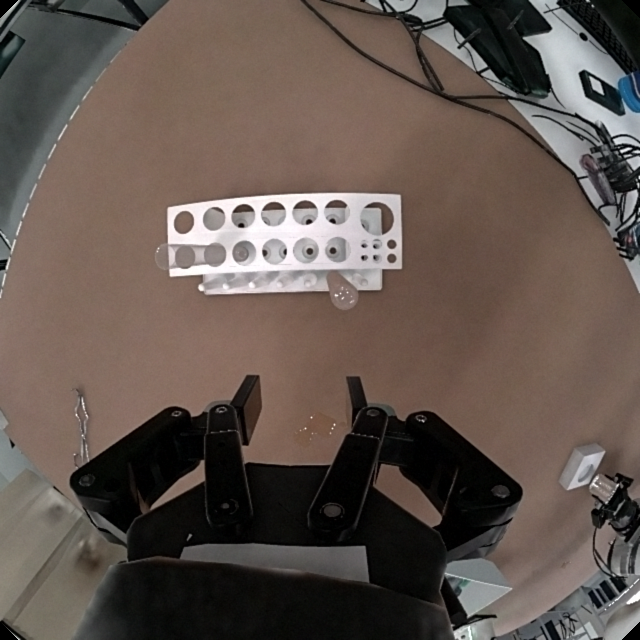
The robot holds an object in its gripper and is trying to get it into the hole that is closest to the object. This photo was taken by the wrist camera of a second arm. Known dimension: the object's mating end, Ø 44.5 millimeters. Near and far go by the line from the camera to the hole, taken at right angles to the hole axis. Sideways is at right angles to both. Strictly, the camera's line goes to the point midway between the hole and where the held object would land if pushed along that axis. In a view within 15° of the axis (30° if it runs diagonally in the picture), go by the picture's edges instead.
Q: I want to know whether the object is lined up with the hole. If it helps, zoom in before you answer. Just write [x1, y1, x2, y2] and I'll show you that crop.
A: [540, 430, 640, 530]
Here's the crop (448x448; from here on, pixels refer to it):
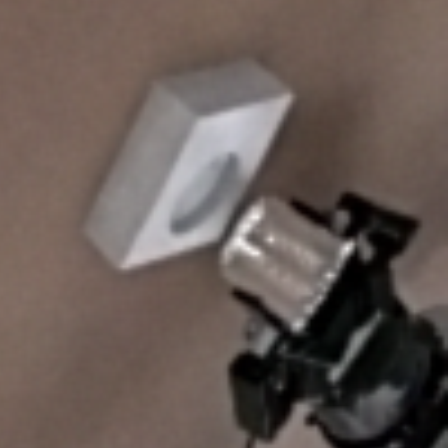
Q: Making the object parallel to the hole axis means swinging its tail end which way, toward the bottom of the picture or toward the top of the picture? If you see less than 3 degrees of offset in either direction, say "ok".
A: down
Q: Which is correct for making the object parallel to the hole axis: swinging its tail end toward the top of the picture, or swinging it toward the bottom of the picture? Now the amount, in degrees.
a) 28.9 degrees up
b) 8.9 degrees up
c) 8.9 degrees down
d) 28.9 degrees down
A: c
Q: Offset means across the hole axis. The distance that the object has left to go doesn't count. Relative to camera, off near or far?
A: Far
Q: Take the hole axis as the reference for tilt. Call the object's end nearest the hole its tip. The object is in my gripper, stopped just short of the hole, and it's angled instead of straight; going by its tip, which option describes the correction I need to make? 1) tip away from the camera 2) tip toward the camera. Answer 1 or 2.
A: 1
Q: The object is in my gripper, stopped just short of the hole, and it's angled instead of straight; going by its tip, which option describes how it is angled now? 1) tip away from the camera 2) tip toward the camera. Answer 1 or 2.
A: 2
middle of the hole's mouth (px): (205, 194)
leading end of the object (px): (240, 231)
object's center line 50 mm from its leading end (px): (312, 279)
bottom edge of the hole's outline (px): (171, 233)
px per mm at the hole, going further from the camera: 0.8
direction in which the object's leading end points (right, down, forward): [-0.27, -0.21, 0.94]
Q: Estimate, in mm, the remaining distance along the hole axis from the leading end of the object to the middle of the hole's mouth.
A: Can't tell exactly from this far: probably 0 to 40 mm. A closer look would settle it.
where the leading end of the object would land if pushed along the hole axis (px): (216, 208)
